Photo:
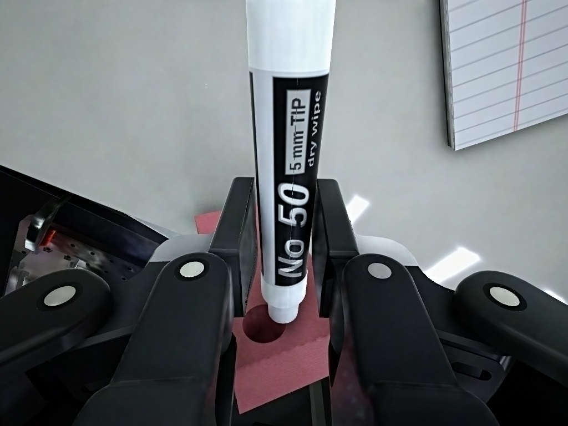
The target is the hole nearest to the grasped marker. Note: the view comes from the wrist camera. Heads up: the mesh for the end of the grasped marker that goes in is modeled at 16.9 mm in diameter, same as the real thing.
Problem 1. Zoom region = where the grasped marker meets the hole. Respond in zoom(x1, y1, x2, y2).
zoom(150, 180, 370, 400)
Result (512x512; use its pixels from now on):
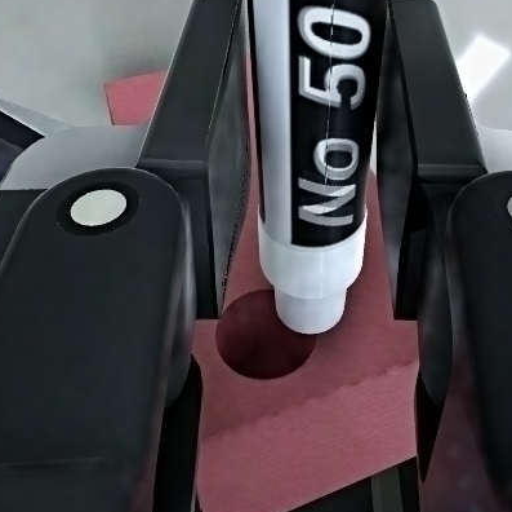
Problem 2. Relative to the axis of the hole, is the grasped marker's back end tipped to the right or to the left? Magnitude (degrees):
right, 1 degree
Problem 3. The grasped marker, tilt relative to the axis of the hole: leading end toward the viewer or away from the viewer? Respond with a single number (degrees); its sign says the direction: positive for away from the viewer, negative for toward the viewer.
0
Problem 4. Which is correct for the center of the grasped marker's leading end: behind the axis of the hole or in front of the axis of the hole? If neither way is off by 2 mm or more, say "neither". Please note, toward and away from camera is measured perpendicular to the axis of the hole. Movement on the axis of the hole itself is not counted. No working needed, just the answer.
neither
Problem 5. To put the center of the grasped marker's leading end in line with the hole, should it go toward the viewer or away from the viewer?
toward
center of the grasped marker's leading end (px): (310, 303)
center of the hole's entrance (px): (266, 331)
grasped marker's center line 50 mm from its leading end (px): (316, 67)
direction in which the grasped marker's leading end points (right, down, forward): [-0.02, 0.82, 0.57]
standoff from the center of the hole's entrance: 5 mm
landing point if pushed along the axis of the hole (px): (309, 321)
